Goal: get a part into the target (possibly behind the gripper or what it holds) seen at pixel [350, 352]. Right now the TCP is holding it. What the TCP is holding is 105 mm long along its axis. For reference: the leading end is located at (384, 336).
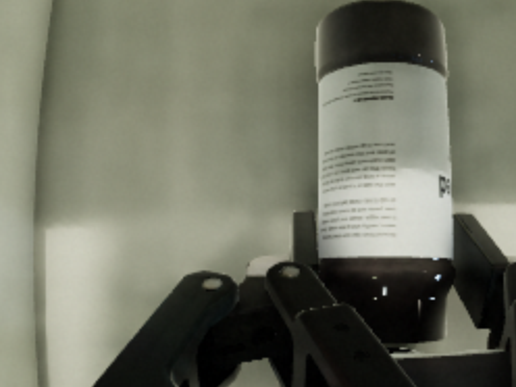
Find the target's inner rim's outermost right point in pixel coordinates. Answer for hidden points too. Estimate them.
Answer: (415, 352)
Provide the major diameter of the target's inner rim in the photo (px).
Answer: 128
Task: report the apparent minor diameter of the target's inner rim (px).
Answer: 15
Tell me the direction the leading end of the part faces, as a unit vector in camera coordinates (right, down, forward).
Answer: [-0.02, 0.99, -0.12]
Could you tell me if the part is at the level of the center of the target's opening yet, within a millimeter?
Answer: No
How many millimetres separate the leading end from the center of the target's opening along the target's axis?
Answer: 4.8 mm
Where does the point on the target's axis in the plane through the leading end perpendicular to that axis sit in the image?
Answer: (350, 337)
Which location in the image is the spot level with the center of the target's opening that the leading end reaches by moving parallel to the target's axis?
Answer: (384, 351)
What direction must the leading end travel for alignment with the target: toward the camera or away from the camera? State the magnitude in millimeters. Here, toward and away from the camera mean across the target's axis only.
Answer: Hard to tell from this view: somewhere between 11.0 mm toward and 13.0 mm away. A closer look or another angle would help.
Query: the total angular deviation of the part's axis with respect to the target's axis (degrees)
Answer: 1
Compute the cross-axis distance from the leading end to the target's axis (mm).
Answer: 10.9
